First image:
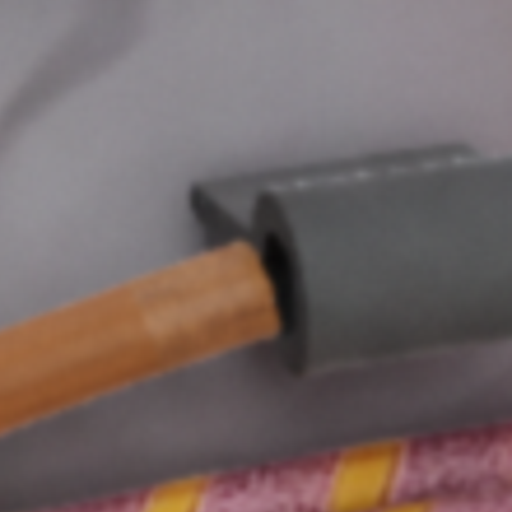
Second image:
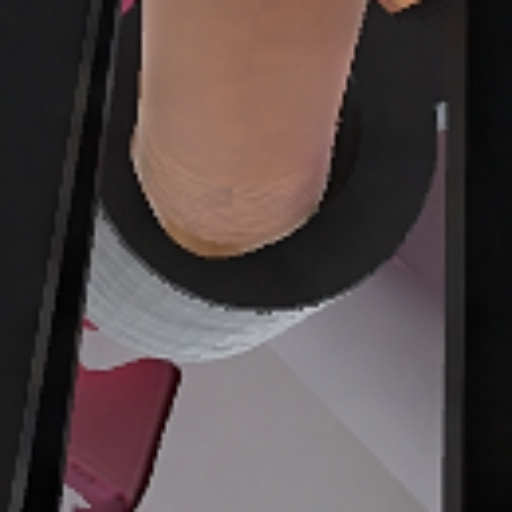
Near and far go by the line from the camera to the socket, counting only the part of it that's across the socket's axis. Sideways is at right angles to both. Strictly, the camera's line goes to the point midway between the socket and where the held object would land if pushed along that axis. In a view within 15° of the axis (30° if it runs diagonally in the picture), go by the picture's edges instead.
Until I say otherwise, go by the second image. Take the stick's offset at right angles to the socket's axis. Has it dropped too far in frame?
Yes

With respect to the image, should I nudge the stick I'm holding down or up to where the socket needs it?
up

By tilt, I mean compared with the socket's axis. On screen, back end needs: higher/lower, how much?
Lower, 7°

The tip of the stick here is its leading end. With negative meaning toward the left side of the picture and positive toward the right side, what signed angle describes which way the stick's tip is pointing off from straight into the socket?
+6°

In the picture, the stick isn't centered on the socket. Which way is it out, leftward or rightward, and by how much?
Leftward, 3.7 mm

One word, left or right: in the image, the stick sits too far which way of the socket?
left
